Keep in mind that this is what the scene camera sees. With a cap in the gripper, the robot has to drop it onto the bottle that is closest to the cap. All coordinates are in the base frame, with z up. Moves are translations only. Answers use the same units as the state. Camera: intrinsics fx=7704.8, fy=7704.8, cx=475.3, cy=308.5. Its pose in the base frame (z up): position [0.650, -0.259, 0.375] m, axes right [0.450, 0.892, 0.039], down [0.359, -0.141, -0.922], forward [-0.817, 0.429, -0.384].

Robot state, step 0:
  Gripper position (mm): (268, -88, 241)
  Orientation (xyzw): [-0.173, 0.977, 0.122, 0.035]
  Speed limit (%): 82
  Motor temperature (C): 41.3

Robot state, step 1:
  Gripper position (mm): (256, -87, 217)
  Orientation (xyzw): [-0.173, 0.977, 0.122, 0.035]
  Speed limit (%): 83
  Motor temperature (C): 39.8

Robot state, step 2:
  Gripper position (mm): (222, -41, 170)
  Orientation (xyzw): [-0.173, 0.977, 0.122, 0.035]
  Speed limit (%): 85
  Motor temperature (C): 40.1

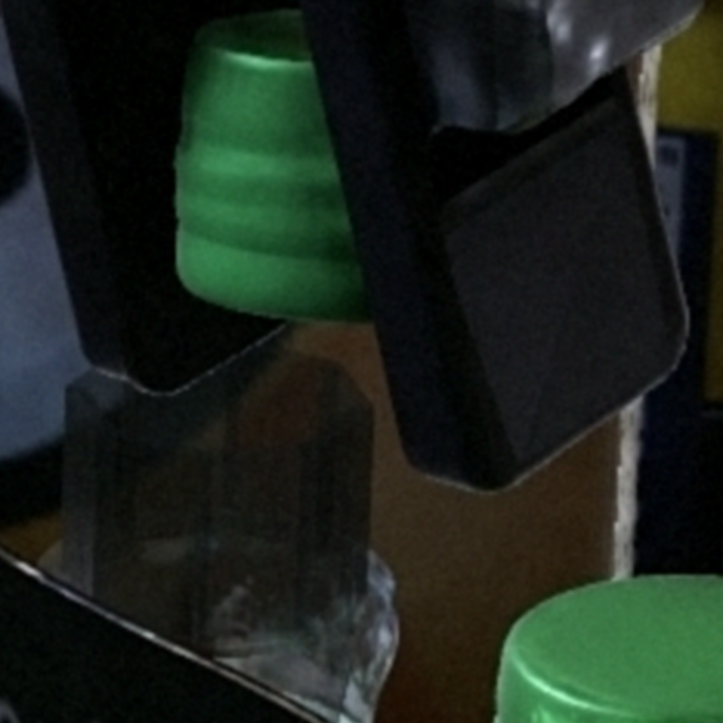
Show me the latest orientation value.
[-0.173, 0.977, 0.122, 0.035]

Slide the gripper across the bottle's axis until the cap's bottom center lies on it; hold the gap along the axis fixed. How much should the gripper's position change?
(-9, -7, 0)
